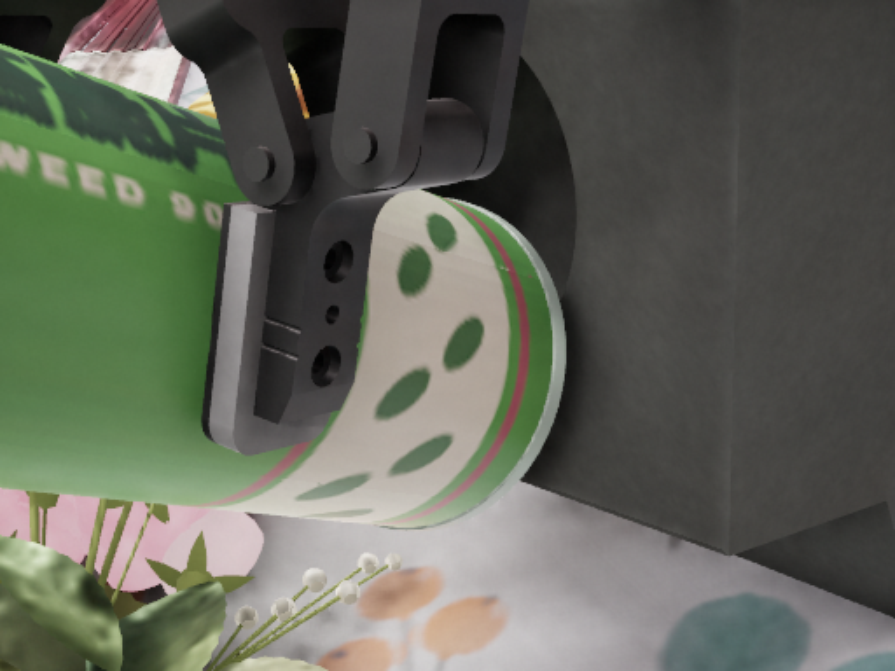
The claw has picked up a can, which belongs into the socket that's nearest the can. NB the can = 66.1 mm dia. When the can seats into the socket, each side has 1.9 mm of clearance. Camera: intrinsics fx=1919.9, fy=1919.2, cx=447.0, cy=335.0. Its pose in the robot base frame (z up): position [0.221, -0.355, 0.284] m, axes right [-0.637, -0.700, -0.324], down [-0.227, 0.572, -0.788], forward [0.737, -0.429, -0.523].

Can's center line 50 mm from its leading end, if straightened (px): [209, 413]

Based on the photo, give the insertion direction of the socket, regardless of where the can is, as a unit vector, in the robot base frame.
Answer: [0.00, -0.90, -0.44]

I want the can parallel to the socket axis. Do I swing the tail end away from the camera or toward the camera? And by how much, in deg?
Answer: Away, 18.9 deg

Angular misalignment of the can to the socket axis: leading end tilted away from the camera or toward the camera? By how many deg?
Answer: Away, 18.9 deg

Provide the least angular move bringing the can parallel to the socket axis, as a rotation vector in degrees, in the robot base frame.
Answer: [-21, 5, -11]

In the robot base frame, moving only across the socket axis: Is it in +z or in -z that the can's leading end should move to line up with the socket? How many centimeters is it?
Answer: +z, 2.80 cm
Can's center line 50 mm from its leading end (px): [261, 328]
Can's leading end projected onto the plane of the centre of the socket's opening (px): [483, 350]
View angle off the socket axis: 51.1 deg
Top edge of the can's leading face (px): [416, 203]

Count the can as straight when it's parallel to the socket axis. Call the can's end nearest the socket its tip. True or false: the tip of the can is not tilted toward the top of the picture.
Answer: True
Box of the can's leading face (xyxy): [293, 201, 566, 531]
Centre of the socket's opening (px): [457, 193]
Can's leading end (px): [423, 364]
